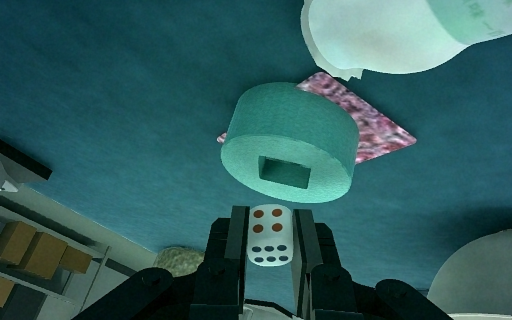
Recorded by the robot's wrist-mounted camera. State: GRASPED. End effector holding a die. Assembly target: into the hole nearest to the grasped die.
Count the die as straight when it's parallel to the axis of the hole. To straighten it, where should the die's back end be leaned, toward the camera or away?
It should be leaned away from the camera.
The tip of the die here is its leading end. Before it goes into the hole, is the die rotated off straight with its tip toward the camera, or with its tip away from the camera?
It's rotated with its tip away from the camera.
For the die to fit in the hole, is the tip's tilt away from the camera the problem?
Yes
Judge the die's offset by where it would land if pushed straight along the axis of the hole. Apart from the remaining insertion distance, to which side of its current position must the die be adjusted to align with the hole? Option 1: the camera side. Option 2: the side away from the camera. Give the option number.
2
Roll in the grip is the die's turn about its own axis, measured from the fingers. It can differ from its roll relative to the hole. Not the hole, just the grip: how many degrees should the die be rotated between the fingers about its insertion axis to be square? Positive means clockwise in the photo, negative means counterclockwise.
10°
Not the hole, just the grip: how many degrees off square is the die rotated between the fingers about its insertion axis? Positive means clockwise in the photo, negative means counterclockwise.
-10°
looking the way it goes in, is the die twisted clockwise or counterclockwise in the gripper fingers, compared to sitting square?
counterclockwise
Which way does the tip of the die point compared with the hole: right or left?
Left
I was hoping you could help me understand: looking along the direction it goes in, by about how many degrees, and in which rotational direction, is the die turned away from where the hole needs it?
9° counterclockwise
